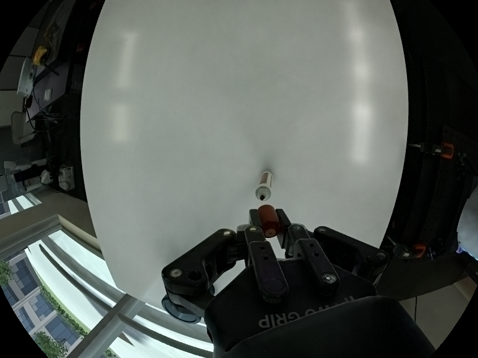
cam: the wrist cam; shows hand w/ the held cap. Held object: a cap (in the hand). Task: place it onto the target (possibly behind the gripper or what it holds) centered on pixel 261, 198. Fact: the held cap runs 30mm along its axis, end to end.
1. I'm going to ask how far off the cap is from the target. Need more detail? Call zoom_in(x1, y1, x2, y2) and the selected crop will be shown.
zoom_in(210, 150, 310, 250)
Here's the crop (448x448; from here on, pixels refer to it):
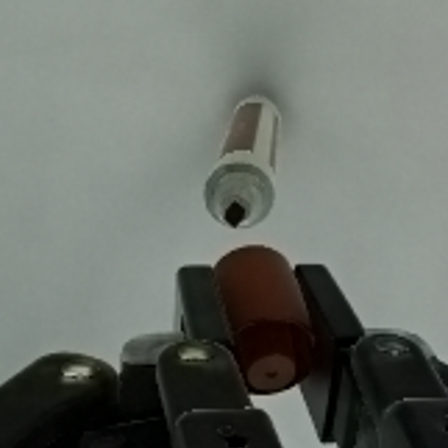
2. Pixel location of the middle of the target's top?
[233, 218]
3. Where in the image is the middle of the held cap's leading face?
[250, 280]
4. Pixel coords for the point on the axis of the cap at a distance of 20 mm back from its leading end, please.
[264, 338]
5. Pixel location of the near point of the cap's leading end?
[259, 244]
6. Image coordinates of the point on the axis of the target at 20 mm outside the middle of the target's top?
[226, 250]
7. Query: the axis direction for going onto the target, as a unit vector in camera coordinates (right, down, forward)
[0.20, -0.23, 0.95]
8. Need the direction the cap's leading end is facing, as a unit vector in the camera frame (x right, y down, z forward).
[0.00, -0.41, 0.91]
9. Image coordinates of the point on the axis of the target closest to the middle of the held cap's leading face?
[227, 246]
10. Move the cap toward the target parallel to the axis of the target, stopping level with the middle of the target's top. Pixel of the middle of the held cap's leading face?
[255, 250]
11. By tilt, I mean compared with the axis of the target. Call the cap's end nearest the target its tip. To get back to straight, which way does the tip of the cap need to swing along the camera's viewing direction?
Away from the camera
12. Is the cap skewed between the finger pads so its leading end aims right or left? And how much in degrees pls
1 degree right
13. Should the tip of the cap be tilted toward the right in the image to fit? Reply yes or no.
yes
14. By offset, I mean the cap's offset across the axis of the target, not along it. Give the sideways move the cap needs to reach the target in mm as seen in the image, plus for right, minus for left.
-6 mm
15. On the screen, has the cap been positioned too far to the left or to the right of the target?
It has been positioned too far to the right.
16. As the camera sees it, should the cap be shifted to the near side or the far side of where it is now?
the near side
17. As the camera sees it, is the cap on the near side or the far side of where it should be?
the far side
